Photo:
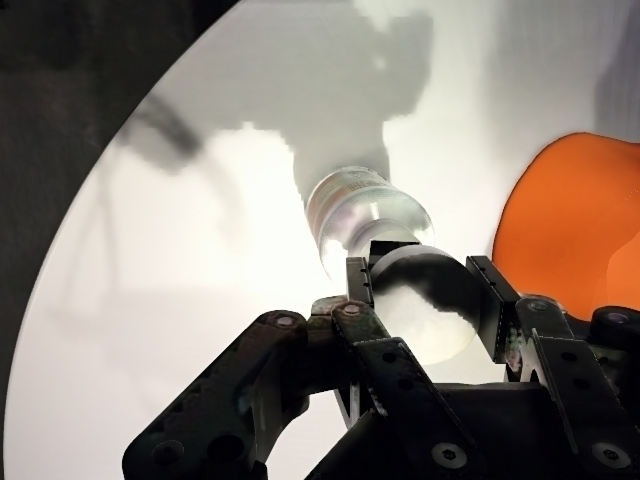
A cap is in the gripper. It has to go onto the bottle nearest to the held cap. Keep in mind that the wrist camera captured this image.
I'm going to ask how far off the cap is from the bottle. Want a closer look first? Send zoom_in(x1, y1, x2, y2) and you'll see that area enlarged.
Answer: zoom_in(330, 190, 500, 360)
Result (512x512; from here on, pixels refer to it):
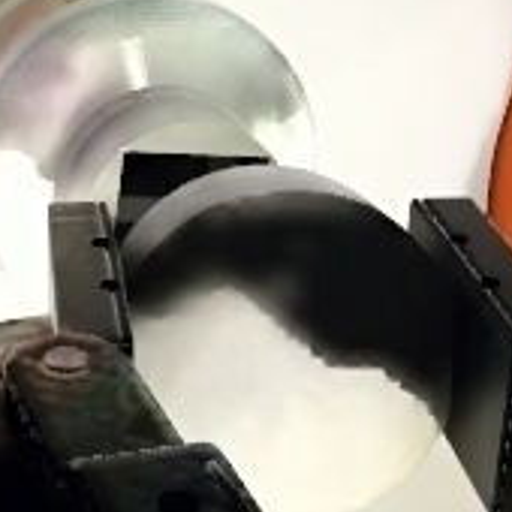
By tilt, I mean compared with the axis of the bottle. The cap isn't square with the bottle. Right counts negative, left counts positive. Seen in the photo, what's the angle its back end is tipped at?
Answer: 8°
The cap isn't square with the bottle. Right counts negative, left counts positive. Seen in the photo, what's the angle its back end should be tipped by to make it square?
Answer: -8°
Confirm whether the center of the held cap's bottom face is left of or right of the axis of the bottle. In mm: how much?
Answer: 1.0 mm right
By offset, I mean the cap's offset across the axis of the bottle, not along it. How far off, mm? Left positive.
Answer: -1.0 mm
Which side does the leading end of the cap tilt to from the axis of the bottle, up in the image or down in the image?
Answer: Down
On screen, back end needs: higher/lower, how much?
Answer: Lower, 9°
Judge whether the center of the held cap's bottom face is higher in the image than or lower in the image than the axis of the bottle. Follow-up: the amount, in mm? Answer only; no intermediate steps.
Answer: 1.4 mm lower
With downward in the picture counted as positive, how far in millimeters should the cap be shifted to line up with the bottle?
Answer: -1.4 mm
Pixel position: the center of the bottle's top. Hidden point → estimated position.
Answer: (187, 226)
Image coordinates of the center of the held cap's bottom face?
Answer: (259, 323)
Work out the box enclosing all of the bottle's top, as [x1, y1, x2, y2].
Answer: [80, 122, 293, 327]
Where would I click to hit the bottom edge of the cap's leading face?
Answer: (253, 476)
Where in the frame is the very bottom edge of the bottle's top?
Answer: (182, 327)
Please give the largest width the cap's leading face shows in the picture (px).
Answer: 325
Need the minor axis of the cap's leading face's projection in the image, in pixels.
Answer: 308
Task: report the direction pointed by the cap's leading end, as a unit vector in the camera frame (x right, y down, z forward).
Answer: [0.02, -0.16, 0.99]
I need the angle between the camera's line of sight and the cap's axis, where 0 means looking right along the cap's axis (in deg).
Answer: 20
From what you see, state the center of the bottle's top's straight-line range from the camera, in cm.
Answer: 19.8 cm
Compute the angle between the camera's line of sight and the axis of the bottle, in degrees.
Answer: 26
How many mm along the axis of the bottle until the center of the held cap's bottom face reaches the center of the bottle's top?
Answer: 29.0 mm
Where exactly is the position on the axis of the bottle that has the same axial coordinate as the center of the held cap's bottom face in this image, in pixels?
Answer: (252, 312)
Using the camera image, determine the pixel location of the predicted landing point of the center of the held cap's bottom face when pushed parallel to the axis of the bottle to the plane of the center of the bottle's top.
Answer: (193, 235)
